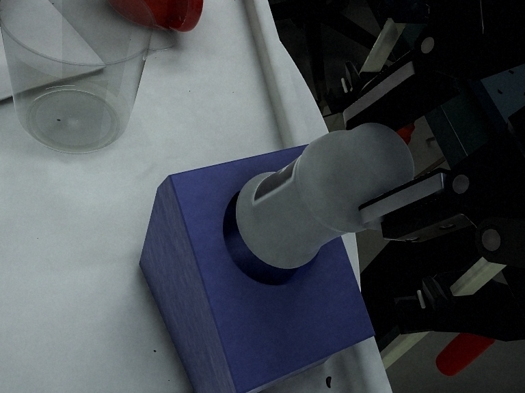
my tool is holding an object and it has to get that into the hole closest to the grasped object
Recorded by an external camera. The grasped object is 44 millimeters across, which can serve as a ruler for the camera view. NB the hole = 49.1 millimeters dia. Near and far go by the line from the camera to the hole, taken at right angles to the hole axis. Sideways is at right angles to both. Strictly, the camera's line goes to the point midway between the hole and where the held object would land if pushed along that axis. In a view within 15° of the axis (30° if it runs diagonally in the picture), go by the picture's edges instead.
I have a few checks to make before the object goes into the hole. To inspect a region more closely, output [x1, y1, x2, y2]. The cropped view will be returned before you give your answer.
[150, 50, 450, 350]
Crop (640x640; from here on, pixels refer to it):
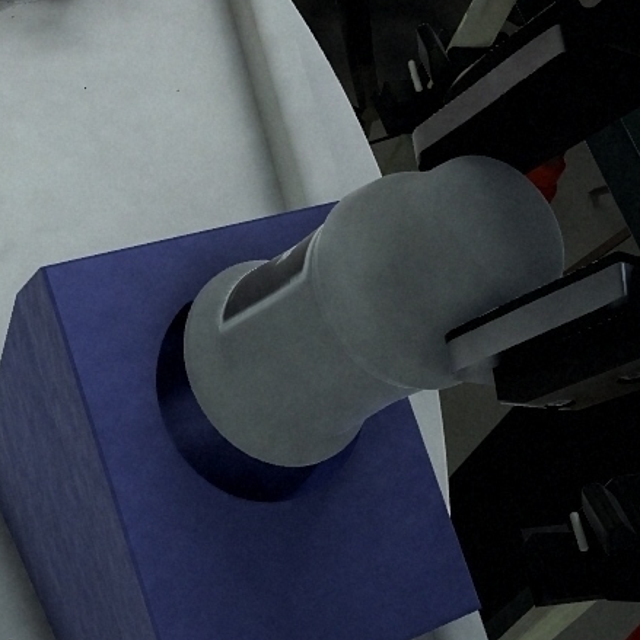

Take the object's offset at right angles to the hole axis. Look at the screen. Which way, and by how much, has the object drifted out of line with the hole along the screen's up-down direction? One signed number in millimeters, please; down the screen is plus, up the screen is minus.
-3.3 mm

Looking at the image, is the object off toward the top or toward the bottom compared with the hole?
It's off toward the top of the image.

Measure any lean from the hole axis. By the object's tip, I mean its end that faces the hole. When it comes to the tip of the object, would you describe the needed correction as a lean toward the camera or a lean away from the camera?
Away

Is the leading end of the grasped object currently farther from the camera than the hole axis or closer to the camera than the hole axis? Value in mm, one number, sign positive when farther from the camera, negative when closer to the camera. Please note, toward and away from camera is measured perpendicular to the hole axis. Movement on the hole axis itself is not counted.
-0.2

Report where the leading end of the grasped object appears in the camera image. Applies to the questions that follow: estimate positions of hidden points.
[275, 363]

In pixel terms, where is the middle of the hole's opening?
[264, 387]

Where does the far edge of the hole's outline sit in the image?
[352, 344]

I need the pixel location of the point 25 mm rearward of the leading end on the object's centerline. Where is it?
[344, 323]

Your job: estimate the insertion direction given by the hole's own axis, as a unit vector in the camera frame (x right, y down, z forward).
[-0.40, 0.25, 0.88]

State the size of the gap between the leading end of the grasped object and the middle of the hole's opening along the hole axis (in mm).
9.6

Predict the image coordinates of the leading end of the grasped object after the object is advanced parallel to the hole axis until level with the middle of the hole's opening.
[256, 373]
